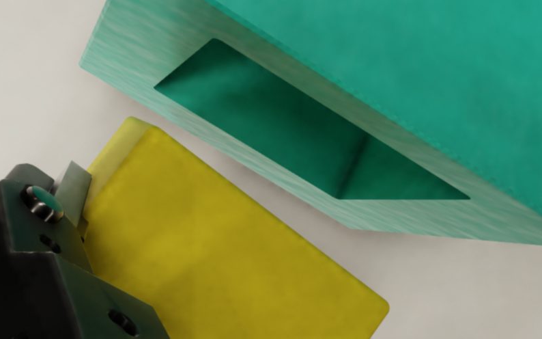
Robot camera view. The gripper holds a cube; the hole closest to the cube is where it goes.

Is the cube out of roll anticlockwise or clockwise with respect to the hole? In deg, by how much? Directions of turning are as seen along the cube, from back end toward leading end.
Clockwise, 1°
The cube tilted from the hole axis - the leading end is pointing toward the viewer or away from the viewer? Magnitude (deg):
Toward, 7°
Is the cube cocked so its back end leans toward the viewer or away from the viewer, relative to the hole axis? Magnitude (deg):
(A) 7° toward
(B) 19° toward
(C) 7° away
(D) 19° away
C
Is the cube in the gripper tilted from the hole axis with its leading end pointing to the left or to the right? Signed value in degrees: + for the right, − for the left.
9
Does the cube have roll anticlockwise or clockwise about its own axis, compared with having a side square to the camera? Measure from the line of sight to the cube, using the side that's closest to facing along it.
Clockwise
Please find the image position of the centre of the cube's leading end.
[242, 195]
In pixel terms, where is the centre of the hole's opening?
[288, 135]
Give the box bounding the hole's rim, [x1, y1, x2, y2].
[152, 36, 474, 199]
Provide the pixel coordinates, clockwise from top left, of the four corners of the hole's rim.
[152, 88], [214, 36], [474, 199], [337, 199]
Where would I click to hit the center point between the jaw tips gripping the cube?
[161, 291]
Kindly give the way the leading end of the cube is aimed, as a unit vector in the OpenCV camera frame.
[0.60, -0.80, 0.08]
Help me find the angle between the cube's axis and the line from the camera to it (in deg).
89°
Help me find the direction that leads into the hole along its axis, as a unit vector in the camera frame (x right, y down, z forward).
[0.47, -0.85, 0.22]
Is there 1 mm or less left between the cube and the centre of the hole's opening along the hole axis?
No
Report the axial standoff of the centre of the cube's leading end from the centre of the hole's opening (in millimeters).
14.1 mm
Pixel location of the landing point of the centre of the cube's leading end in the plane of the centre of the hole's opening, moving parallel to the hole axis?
[275, 131]
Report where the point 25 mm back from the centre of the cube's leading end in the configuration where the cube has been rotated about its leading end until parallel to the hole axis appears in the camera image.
[179, 315]
